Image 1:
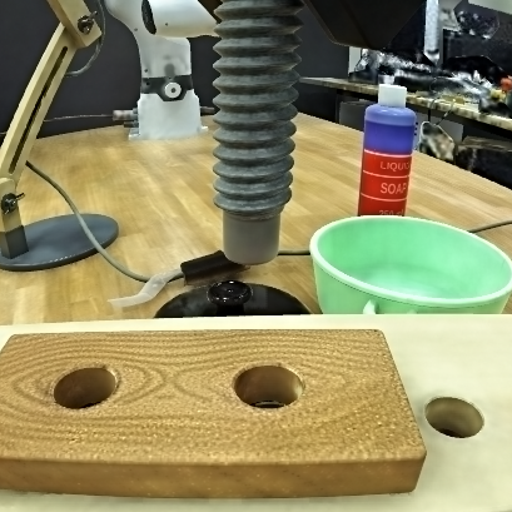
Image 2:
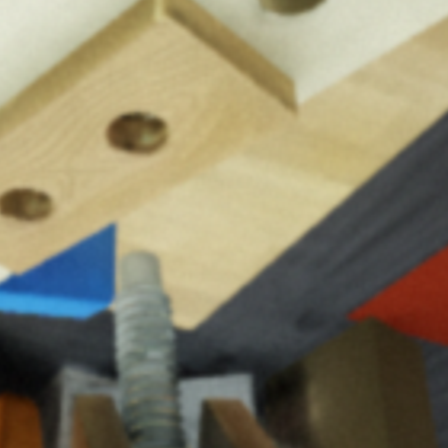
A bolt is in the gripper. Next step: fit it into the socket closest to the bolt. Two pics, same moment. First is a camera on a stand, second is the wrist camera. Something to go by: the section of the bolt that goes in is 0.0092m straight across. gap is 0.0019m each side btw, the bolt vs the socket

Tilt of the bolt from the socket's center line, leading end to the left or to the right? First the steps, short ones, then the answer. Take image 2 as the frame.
Leading end at (138, 260)
30 mm back along its center line: (150, 400)
If it were straight, that would be at (136, 397)
The difference has a component of 13.6 px to the right
At about 5.54 px/mm, that's 13.6 / 5.54 = 2.5 mm
Its back end leans asin(2.5 / 30) = 5° that way, so its leading end points to the left
Answer: left
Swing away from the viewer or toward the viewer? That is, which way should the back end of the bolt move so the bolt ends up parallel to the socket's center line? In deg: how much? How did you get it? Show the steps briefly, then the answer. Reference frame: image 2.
If it were straight, the bolt would be seen about 57° from end-on
It's seen about 59° from end-on
Its back end leans 59 - 57 = 2° away from the viewer, so its leading end points toward the viewer
Answer: toward, 2°
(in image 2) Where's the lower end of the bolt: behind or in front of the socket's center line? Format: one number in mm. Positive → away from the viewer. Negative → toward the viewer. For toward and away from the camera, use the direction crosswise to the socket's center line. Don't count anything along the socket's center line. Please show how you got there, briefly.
Image 2: leading end at (138, 260), socket at (137, 134)
Image 1: leading end at (250, 253), socket at (268, 384)
Let g be the gap along the axis, d the offset away from image 2's camera, and s the offset to the right in image 2
s ≈ 0.7 mm
In image 2 it looks 24.8 mm out along the axis: 0.76 g + 0.65 d = 24.8
In image 1 it looks 19.8 mm out along the axis: 0.78 g - 0.46 d - 0.42 s = 19.8
Solving: g = 28.6 mm, d = 4.8 mm
Answer: 4.8
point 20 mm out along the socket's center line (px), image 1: (269, 290)
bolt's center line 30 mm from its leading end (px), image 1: (257, 52)
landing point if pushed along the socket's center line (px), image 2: (140, 149)
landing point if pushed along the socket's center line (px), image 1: (253, 397)
